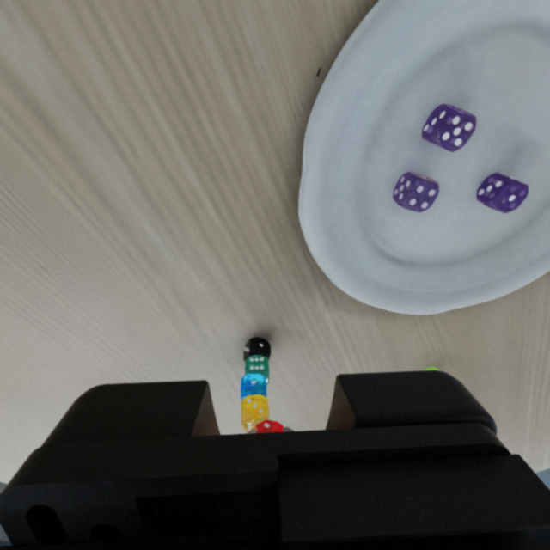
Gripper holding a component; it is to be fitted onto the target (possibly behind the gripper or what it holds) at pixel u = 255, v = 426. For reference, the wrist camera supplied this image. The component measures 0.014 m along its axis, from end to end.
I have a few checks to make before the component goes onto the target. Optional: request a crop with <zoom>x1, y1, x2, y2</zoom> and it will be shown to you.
<zoom>210, 420, 310, 520</zoom>
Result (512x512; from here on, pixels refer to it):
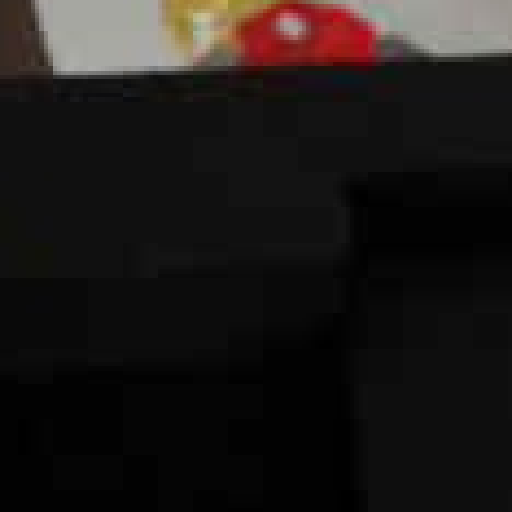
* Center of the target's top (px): [233, 33]
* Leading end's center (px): [299, 48]
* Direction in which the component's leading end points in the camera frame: [-0.05, -0.38, 0.92]
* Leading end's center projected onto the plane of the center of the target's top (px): [298, 27]
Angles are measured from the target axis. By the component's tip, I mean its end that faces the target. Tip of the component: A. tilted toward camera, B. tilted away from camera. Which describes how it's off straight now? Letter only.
B
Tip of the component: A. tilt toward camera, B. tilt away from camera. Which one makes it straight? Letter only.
A
